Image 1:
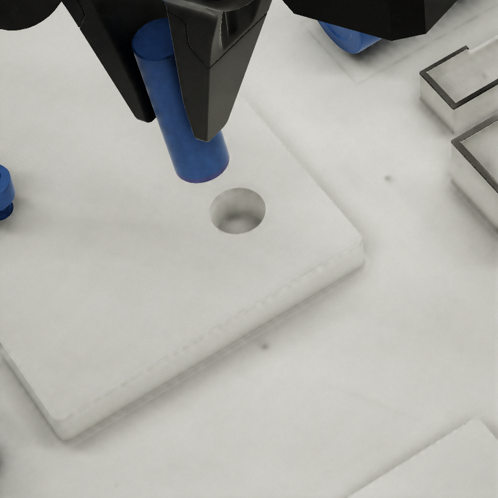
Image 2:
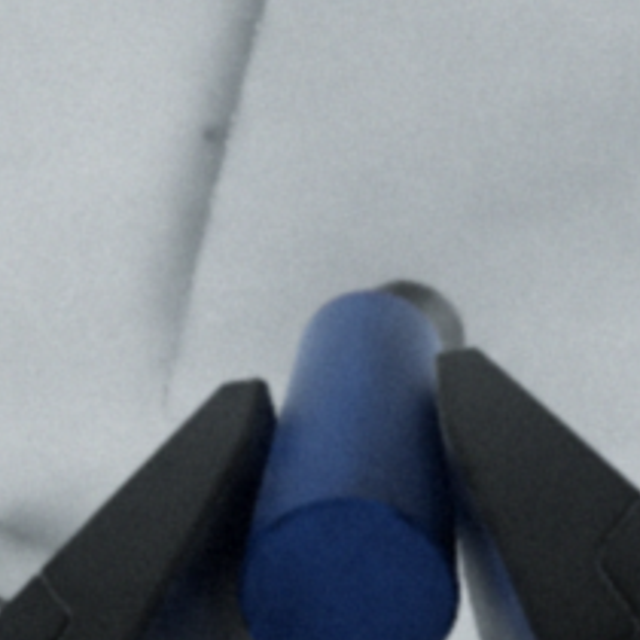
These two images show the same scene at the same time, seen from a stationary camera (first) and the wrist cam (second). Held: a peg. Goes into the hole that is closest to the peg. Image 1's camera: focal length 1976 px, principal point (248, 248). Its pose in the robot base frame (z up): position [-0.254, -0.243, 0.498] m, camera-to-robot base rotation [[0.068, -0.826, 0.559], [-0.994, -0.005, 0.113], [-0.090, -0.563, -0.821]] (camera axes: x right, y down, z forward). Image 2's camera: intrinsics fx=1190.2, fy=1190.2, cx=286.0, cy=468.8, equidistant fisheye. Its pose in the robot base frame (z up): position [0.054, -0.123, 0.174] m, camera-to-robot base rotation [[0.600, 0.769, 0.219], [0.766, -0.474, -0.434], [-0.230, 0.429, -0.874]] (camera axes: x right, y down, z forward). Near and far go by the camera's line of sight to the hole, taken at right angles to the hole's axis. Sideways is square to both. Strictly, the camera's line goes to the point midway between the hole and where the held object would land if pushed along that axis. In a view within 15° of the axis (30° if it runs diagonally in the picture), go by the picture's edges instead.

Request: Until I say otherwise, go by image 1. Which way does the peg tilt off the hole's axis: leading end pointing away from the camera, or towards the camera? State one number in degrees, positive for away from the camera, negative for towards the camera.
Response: -6
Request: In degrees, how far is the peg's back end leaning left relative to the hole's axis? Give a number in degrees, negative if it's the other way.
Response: 6
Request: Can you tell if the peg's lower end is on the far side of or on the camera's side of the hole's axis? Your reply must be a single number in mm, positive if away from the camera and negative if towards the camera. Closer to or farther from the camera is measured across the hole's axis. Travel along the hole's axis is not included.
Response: -5.7
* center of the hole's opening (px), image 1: (237, 210)
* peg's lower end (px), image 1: (202, 163)
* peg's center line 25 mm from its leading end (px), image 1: (181, 102)
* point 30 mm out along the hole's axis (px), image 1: (227, 149)
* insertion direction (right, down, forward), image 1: [0.09, 0.56, 0.82]
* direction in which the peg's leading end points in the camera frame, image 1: [0.21, 0.63, 0.75]
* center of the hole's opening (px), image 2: (404, 339)
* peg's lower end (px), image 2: (369, 358)
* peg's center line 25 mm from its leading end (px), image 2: (365, 453)
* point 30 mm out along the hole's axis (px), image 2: (368, 425)
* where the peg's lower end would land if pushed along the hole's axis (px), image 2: (410, 274)
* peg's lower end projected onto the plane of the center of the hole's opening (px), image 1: (214, 230)
